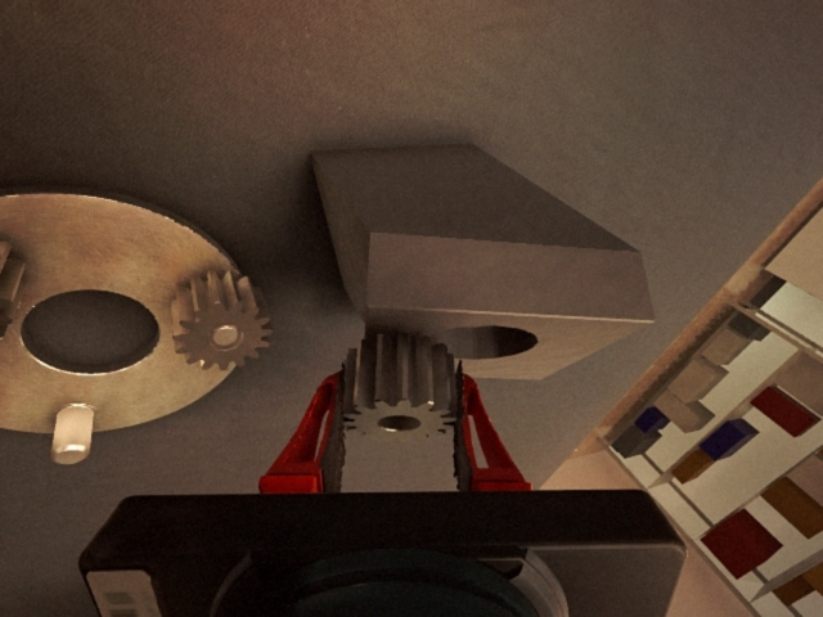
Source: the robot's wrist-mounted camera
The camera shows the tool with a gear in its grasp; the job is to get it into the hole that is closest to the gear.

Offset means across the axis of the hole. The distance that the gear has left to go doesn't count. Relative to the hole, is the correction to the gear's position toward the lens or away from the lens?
Away from the lens

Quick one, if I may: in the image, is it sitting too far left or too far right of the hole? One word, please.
left

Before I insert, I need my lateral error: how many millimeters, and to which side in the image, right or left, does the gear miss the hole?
31.2 mm, left

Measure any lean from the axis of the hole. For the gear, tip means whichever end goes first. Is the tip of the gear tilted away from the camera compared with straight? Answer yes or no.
yes

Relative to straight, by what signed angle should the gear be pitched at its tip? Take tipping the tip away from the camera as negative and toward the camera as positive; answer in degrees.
+13.8°

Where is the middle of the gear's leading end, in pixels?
x=399, y=360

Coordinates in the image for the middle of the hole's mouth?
x=478, y=344

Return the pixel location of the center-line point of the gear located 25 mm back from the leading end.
x=399, y=422

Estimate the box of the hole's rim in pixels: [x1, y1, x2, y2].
[421, 325, 537, 359]

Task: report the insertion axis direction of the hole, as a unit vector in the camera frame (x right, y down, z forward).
[0.01, -0.93, 0.37]

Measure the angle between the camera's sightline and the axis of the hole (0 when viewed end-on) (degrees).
73.4 deg

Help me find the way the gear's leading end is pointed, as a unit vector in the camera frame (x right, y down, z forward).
[-0.01, -0.81, 0.58]

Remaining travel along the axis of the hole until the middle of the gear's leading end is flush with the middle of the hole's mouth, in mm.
7.0 mm

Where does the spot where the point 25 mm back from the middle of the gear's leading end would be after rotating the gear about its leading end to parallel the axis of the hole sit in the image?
x=398, y=426

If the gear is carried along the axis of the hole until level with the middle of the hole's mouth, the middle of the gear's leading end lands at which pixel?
x=399, y=343

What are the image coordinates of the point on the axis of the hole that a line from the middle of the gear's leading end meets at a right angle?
x=479, y=361
